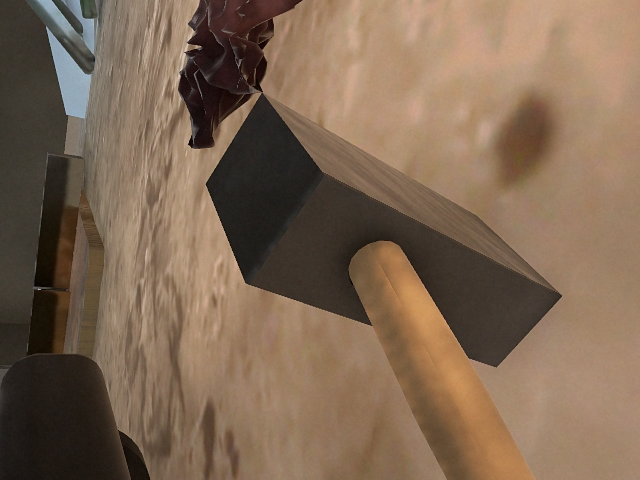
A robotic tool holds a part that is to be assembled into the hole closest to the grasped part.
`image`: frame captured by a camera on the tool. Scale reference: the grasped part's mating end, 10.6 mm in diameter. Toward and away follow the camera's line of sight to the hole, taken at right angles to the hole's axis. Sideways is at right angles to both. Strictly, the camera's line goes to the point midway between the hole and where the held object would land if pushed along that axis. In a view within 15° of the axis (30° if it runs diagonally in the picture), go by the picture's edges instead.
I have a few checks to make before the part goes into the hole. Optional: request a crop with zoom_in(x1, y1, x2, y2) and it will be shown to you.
zoom_in(200, 180, 480, 460)
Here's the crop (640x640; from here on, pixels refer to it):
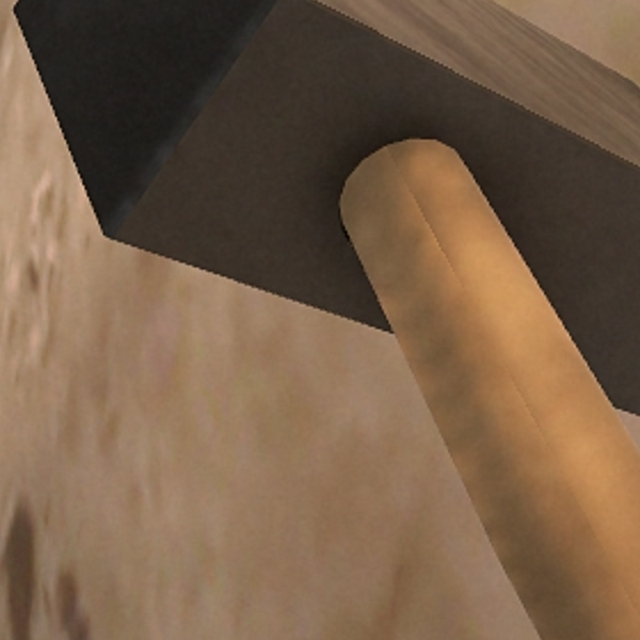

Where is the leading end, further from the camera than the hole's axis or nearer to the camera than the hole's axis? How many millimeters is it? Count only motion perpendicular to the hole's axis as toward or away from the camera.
3.3 mm nearer

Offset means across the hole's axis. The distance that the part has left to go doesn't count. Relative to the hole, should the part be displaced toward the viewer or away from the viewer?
Away from the viewer

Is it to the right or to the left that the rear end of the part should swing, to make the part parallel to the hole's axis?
right

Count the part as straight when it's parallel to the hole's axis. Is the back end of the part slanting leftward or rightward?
It slants leftward.
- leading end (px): [403, 193]
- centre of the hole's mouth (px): [405, 201]
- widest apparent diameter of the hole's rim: 143 px
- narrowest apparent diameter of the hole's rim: 100 px
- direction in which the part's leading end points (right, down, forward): [-0.25, -0.58, 0.78]
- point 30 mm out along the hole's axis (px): [596, 469]
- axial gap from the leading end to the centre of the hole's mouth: 2.4 mm
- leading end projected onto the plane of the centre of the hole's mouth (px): [391, 176]
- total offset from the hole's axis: 3.3 mm
